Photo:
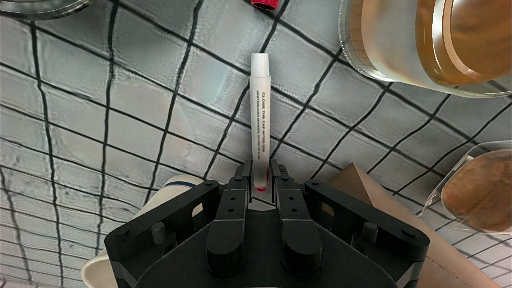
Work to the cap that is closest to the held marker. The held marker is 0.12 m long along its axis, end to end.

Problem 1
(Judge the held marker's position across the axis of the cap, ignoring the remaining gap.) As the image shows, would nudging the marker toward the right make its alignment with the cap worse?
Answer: Yes
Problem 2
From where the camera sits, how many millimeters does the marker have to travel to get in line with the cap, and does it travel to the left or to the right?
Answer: 2 mm, to the left
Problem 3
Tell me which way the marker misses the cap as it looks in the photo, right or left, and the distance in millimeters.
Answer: Right, 2 millimeters
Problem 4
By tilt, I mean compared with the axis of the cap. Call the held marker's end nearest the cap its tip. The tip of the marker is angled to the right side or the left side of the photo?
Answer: It is angled to the left side.
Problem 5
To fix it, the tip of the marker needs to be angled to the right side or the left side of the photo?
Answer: It needs to be angled to the right side.
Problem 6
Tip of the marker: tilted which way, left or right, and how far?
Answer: 12.0° to the left
